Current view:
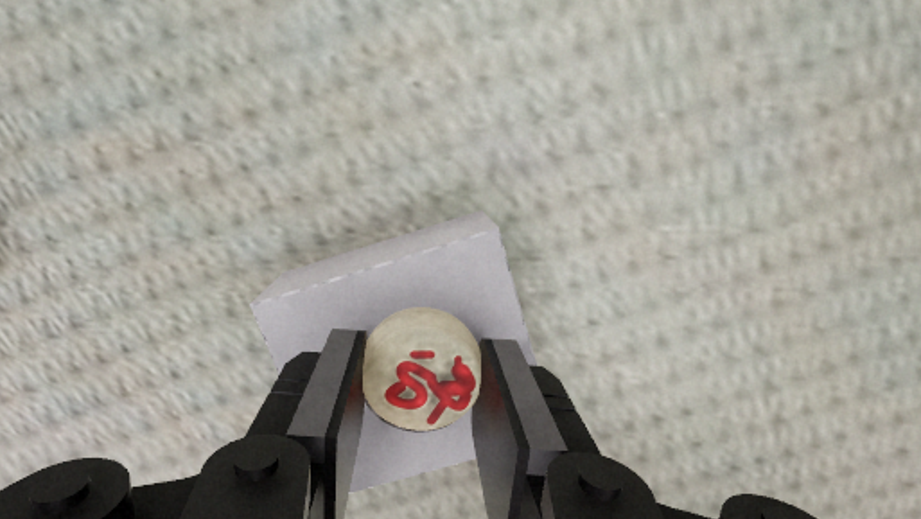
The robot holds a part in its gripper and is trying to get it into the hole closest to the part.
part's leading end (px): (421, 355)
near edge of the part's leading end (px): (421, 304)
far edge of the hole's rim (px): (419, 432)
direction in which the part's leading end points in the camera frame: [0.00, -0.35, 0.94]
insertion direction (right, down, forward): [0.00, -0.24, 0.97]
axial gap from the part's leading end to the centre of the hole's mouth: 1.7 mm
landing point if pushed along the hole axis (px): (421, 351)

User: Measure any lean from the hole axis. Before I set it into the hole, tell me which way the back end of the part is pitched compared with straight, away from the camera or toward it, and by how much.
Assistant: Away from the camera by 6°

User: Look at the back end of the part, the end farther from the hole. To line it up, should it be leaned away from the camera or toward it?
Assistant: Toward it

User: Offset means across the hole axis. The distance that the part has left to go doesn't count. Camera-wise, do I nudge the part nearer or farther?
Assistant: farther

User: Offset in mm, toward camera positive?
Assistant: 6.0 mm
